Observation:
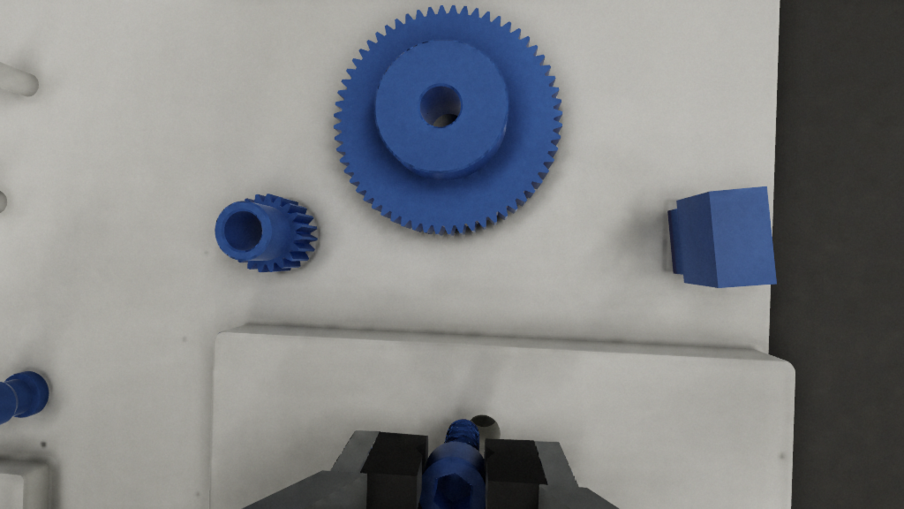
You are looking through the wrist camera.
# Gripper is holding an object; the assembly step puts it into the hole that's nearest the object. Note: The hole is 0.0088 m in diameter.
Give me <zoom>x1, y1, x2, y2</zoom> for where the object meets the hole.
<zoom>390, 359, 540, 509</zoom>
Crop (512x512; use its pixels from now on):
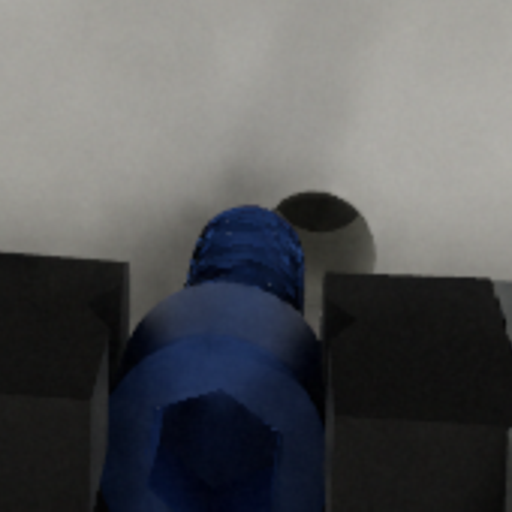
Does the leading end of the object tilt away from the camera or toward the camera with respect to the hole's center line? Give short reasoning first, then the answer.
Leading end at x=249, y=259
20 mm back along its center line: x=225, y=385
If it were straight, that would be at x=225, y=407
The difference has a component of 22.0 px toward the camera
At about 16.82 px/mm, that's 22.0 / 16.82 = 1.3 mm
Its rear end leans asin(1.3 / 20) = 4° that way, so its leading end points away from the camera
Answer: Away
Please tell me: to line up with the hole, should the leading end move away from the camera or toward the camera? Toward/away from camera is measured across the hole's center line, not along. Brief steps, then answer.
Leading end at x=249, y=259, hole at x=315, y=251
Gap along the axis ≈ 4.4 mm
Pushed straight in, it lands at x=253, y=234
Its miss has a component of 8.1 px toward the camera
Scale that way ≈ 13.03 px/mm
Offset = 8.1 / 13.03 = 0.6 mm
Answer: Away
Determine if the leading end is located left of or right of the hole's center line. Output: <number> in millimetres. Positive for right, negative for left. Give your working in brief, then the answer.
Leading end at x=249, y=259, hole at x=315, y=251
Gap along the axis ≈ 4.4 mm
Pushed straight in, it lands at x=253, y=234
Its miss has a component of 63.3 px left
Scale that way ≈ 13.16 px/mm
Offset = 63.3 / 13.16 = 4.8 mm
Answer: -4.8
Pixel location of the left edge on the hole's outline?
x=257, y=243
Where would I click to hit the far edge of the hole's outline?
x=309, y=309
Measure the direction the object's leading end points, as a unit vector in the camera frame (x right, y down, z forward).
[0.10, 0.07, 0.99]
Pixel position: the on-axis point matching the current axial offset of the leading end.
x=313, y=277
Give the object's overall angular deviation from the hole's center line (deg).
4°
